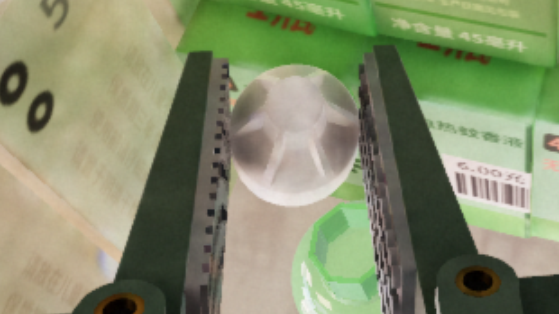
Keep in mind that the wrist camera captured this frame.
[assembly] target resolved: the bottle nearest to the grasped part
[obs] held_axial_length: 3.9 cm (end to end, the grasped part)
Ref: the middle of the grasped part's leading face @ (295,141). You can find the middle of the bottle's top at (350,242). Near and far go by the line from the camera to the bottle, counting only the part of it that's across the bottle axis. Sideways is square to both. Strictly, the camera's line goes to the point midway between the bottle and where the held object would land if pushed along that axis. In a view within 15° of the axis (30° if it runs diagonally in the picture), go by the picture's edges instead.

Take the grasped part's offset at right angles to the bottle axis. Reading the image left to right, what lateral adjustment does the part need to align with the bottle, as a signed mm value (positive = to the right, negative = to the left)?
+1.4 mm
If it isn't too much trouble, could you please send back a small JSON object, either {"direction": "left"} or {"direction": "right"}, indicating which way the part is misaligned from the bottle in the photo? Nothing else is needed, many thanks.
{"direction": "left"}
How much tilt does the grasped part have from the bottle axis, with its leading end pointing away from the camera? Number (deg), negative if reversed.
16
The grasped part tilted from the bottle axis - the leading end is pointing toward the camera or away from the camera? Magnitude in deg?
away, 16°
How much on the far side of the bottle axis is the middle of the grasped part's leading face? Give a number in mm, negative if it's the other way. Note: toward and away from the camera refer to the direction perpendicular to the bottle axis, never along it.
8.1
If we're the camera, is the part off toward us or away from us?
away from us
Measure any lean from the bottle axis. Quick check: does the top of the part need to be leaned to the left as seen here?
Yes.
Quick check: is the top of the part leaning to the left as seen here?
No.
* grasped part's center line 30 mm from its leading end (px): (294,112)
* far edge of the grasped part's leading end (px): (270,85)
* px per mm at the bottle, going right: 4.1
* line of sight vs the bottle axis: 19°
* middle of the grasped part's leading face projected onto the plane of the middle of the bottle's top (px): (332,218)
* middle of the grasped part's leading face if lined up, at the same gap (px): (316,169)
